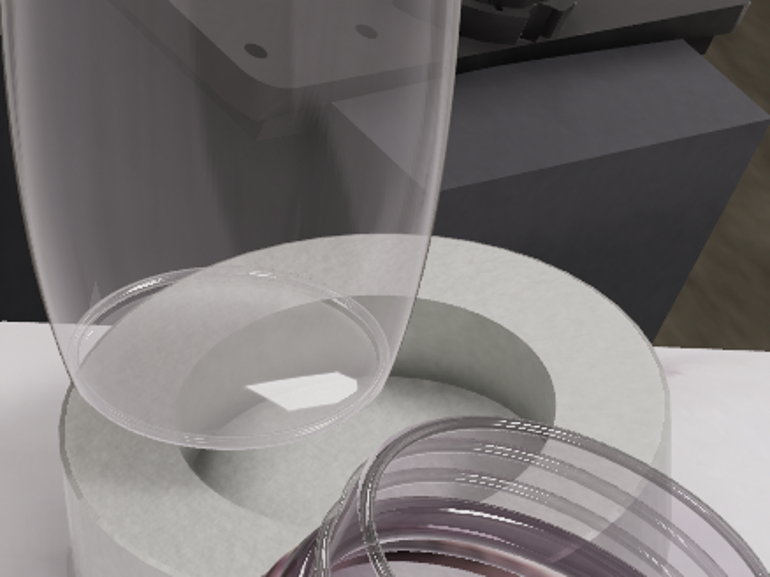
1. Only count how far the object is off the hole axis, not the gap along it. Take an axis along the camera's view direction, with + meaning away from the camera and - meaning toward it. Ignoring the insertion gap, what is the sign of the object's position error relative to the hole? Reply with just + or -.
+
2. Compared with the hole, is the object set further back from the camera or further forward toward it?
Further back
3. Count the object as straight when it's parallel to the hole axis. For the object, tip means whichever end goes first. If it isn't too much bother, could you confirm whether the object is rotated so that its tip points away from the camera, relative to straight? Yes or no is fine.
No
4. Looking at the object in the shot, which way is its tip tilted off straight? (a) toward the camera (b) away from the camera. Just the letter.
a
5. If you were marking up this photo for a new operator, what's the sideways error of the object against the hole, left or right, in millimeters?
Left, 26 mm
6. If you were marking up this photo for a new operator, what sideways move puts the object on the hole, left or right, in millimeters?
Right, 26 mm
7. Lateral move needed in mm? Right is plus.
26 mm
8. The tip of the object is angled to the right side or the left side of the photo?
It is angled to the left side.
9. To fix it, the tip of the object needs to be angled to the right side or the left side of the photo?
It needs to be angled to the right side.
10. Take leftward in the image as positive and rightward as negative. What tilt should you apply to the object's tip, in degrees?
-4°
